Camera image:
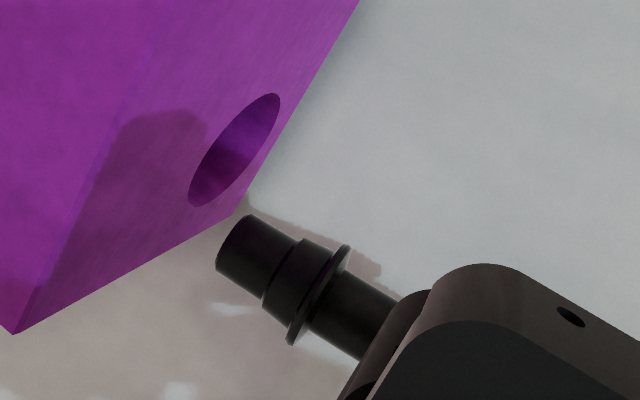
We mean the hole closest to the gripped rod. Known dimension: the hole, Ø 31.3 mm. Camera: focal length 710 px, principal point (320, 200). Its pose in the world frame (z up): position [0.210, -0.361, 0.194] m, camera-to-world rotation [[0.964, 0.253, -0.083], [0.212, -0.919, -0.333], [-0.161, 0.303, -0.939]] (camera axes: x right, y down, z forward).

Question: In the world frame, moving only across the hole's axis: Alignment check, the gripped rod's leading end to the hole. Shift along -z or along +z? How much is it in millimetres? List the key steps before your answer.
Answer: Move down in the image ≈ -16.2 mm, along [-0.39, -0.83, 0.40]
Move farther from the camera ≈ -2.4 mm, along [0.04, -0.45, -0.89]
z: -16.2 × 0.4 + -2.4 × -0.89 = -4.3 mm
Answer: -z, 4.3 mm
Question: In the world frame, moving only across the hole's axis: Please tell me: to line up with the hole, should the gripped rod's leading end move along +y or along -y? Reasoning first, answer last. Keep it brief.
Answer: Move down in the image ≈ -16.2 mm, along [-0.39, -0.83, 0.40]
Move farther from the camera ≈ -2.4 mm, along [0.04, -0.45, -0.89]
y: -16.2 × -0.83 + -2.4 × -0.45 = 14.5 mm
Answer: +y
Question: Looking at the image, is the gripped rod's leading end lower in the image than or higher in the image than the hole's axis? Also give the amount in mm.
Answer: Lower, 16.2 mm
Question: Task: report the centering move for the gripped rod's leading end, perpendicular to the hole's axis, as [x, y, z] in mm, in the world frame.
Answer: [6.3, 14.5, -4.4]
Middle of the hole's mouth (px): (235, 151)
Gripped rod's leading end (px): (232, 241)
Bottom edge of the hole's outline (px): (191, 206)
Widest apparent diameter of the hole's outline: 141 px
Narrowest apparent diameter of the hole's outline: 41 px
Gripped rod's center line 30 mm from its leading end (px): (347, 312)
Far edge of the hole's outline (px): (248, 165)
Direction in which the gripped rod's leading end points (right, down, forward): [-0.85, -0.50, 0.14]
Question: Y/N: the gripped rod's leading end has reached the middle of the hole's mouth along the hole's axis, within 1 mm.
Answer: No
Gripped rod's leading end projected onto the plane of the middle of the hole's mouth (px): (192, 209)
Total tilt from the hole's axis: 7 degrees
